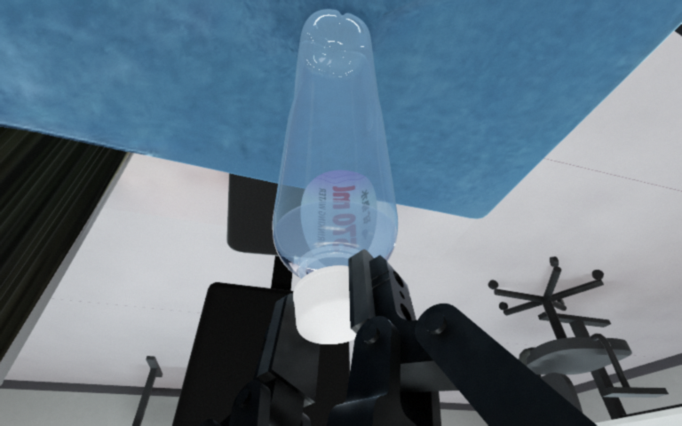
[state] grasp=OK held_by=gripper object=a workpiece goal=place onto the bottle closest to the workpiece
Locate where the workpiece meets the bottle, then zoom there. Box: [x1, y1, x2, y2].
[280, 210, 430, 360]
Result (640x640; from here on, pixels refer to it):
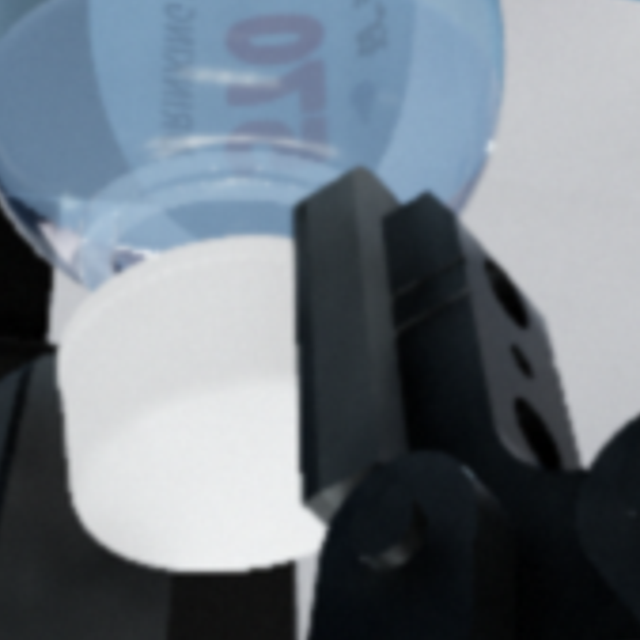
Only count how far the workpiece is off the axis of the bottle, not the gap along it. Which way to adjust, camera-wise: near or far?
Far.
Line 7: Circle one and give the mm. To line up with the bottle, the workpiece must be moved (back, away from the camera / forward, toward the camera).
Back, away from the camera, 1.7 mm
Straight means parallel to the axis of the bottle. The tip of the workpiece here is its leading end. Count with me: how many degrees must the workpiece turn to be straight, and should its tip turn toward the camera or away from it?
10 degrees, toward the camera.
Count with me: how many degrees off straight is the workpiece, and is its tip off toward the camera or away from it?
10 degrees, away from the camera.
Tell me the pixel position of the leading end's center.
(226, 346)
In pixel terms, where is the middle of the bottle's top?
(235, 268)
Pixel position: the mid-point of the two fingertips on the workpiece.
(231, 384)
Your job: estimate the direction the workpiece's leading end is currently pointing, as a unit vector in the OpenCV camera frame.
[-0.16, -0.65, 0.75]
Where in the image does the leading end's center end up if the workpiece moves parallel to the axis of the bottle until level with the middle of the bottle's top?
(226, 259)
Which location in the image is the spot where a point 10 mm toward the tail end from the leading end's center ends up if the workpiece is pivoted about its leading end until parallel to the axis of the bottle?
(225, 447)
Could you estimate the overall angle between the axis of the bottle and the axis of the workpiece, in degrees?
13
